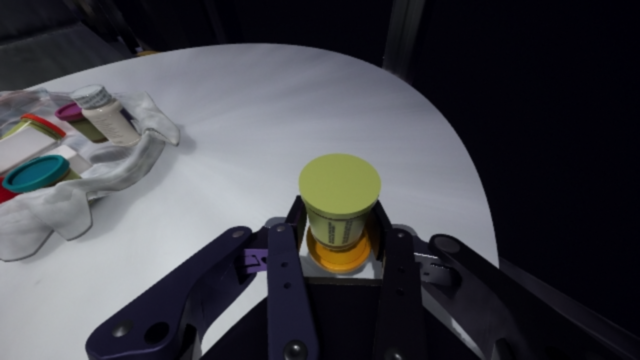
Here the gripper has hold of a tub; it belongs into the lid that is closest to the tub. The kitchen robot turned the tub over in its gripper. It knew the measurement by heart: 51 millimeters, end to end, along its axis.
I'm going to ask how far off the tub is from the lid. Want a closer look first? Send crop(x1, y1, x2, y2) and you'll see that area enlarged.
crop(270, 160, 400, 290)
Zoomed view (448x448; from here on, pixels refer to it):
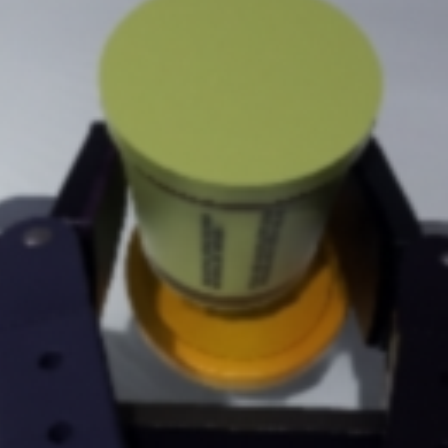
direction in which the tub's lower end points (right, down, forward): [0.03, 0.68, 0.73]
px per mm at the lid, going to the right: 4.5
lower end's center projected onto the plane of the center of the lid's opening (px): x=227, y=247

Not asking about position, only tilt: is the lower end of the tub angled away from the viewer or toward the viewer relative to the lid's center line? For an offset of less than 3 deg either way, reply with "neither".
neither
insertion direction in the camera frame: [0.05, 0.66, 0.75]

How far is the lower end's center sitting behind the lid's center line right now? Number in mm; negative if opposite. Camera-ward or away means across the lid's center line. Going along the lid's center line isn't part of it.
3.3

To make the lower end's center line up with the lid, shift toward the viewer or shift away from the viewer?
toward
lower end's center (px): x=227, y=229
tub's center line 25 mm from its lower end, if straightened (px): x=229, y=165
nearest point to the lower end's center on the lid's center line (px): x=238, y=243

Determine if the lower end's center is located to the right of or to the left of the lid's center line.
left

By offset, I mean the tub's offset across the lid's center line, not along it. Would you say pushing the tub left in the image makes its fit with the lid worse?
Yes

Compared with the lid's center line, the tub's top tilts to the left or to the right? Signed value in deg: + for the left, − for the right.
-0.9
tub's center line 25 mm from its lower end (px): x=231, y=161
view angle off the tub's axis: 30.2 deg
